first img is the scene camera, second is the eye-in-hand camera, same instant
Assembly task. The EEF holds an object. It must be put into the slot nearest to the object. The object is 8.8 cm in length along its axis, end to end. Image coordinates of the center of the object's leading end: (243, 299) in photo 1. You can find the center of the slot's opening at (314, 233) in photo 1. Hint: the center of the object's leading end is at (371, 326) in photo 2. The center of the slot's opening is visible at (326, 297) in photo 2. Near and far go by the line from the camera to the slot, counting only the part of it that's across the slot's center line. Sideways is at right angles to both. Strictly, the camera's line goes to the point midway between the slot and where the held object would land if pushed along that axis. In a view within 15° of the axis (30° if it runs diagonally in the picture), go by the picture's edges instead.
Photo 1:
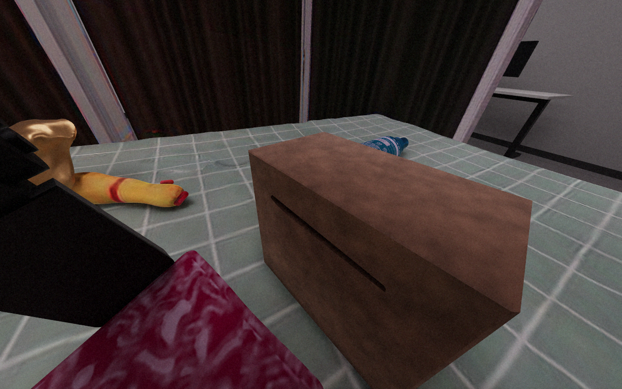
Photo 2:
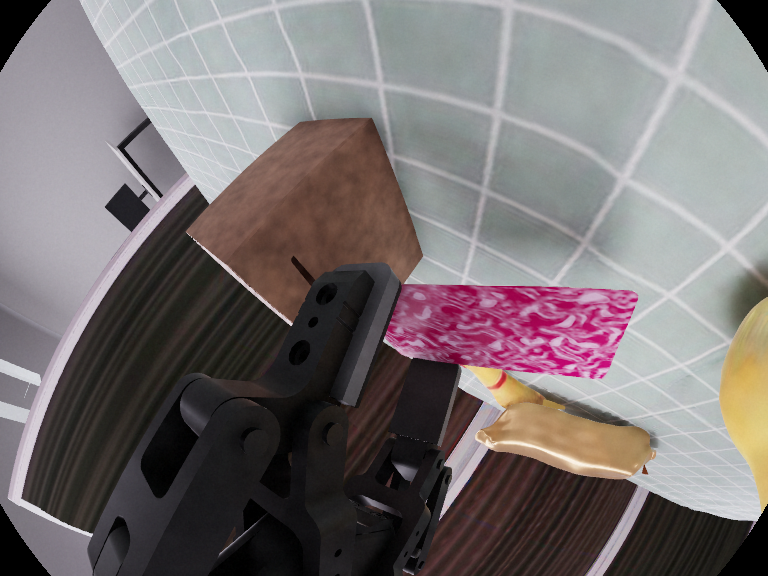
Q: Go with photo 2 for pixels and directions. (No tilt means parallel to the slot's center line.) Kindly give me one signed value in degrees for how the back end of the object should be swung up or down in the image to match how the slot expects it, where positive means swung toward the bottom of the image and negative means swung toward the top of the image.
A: +18°
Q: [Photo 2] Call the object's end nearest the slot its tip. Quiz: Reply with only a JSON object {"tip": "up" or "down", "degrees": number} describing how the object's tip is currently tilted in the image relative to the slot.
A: {"tip": "down", "degrees": 18}
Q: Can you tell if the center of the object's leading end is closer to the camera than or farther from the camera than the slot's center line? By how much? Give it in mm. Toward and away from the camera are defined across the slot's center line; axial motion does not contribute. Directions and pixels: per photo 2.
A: 6.6 mm closer
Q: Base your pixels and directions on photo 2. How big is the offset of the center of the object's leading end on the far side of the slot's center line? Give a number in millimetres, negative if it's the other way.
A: -6.6
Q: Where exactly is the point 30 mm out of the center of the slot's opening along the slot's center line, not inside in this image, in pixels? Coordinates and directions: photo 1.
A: (244, 281)
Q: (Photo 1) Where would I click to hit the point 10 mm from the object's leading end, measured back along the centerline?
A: (211, 336)
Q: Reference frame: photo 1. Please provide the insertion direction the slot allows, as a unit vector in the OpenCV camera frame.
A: [0.72, -0.36, 0.59]
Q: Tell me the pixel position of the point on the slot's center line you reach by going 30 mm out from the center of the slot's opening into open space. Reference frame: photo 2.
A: (374, 324)
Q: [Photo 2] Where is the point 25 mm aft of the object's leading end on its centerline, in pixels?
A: (431, 332)
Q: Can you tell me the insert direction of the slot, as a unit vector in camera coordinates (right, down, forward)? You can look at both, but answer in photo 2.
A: [-0.76, -0.35, 0.55]
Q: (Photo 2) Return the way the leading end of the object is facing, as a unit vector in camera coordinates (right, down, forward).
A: [-0.84, -0.03, 0.54]
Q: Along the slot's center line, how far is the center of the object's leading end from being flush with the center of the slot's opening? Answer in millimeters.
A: 33.4 mm
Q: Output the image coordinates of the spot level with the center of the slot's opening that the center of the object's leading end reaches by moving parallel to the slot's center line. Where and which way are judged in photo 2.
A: (317, 294)
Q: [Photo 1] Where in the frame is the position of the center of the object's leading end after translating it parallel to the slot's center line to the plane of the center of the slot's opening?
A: (326, 238)
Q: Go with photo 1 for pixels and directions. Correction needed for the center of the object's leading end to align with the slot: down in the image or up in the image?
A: Up
